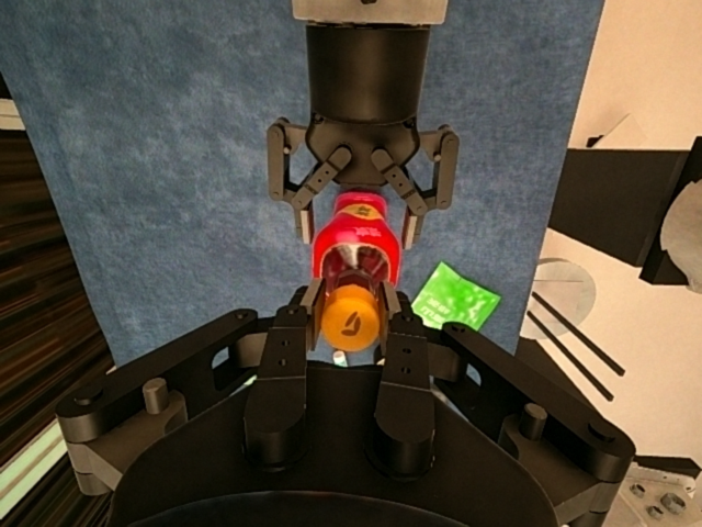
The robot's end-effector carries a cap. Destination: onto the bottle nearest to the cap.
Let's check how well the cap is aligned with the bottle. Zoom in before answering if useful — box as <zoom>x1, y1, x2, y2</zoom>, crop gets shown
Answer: <zoom>290, 250, 400, 360</zoom>
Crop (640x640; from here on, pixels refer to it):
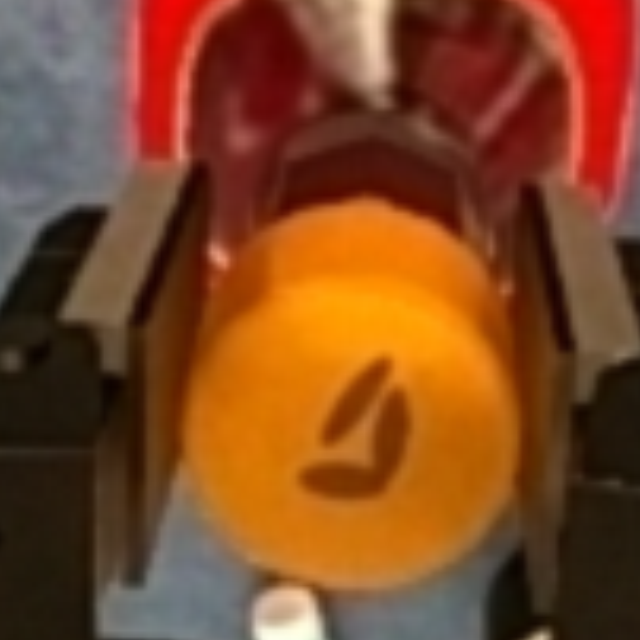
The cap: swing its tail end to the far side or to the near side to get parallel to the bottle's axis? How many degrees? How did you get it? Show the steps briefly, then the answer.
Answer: Leading end at (355, 352)
10 mm back along its center line: (353, 399)
If it were straight, that would be at (350, 410)
The difference has a component of 10.4 px to the near side
At about 9.51 px/mm, that's 10.4 / 9.51 = 1.1 mm
Its tail end leans asin(1.1 / 10) = 6° that way, so its leading end points to the far side
Answer: Far side, 6°
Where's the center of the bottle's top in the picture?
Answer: (362, 311)
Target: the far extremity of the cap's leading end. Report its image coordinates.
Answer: (343, 494)
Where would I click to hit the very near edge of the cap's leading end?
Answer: (368, 202)
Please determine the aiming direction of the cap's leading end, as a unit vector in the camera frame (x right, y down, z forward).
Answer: [0.02, -0.27, 0.96]
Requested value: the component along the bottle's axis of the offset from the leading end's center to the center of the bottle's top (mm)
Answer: 4.2 mm
